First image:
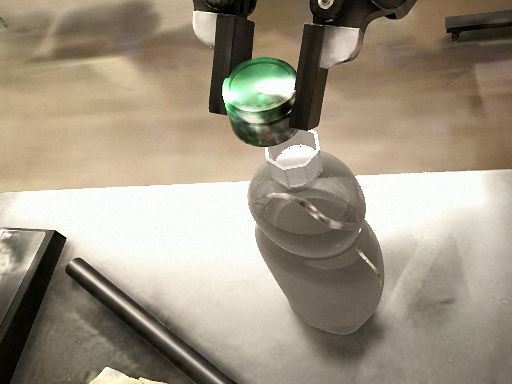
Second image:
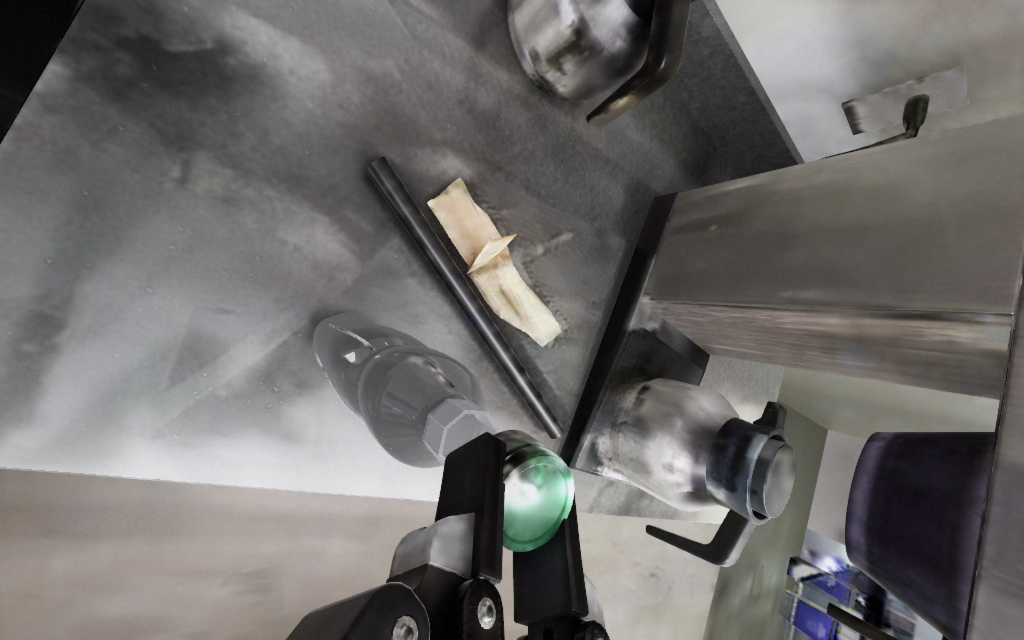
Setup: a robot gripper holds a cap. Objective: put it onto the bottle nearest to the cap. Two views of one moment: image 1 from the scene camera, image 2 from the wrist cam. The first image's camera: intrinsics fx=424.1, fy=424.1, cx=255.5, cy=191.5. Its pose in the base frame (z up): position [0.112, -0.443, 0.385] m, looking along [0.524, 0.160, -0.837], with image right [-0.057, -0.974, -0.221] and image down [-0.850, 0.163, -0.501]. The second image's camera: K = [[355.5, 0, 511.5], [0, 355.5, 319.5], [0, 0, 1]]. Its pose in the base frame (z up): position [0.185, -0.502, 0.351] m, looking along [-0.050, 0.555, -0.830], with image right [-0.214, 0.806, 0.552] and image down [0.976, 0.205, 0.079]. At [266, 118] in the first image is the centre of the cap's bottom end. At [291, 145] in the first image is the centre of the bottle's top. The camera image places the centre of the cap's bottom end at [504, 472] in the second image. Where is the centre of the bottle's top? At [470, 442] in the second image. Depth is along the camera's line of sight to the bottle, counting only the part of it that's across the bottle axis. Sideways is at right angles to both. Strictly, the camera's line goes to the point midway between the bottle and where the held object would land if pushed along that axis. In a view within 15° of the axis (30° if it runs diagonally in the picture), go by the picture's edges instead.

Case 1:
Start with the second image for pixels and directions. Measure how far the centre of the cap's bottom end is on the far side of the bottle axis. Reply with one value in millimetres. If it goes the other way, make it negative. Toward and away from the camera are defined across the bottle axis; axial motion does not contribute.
+9.4
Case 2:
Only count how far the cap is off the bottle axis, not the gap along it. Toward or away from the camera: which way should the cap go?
Toward the camera
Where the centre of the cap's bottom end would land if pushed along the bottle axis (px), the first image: [273, 139]
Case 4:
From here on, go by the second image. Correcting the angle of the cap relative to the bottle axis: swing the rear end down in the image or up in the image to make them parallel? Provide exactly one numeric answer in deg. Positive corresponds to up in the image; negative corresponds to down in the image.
+3.9
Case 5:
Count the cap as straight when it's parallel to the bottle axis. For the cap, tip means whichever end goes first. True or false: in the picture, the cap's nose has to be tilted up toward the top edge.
False
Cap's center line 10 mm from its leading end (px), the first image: [263, 101]
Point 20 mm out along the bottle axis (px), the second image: [498, 464]
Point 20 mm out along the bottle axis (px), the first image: [283, 115]
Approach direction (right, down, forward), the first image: [0.22, 0.50, 0.84]
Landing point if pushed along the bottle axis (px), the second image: [484, 456]
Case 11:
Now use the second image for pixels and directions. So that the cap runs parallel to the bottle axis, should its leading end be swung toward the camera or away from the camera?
Toward
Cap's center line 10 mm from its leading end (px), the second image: [518, 487]
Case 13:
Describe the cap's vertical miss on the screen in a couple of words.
Too far down
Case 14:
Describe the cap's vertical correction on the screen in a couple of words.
Move it up
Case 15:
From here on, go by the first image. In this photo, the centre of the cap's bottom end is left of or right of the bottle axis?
Left
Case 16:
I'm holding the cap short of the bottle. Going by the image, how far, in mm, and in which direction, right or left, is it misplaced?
6.9 mm, left
